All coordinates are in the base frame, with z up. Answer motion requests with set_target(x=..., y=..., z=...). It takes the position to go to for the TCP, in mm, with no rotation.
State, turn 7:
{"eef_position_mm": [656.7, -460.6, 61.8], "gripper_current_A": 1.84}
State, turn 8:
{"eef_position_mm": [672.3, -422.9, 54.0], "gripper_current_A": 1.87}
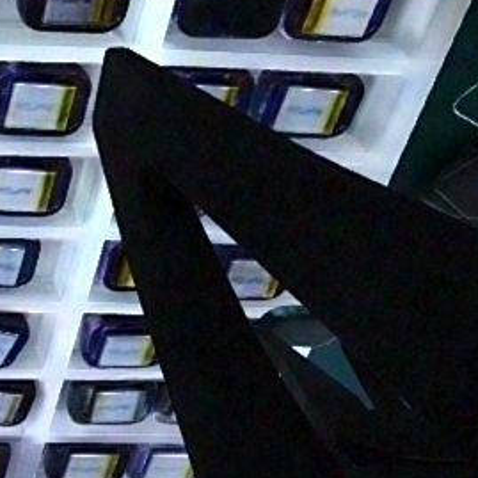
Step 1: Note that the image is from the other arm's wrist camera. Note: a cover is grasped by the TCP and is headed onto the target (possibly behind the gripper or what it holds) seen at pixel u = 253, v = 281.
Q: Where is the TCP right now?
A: [672.3, -422.9, 54.0]
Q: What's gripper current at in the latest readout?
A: 1.87 A
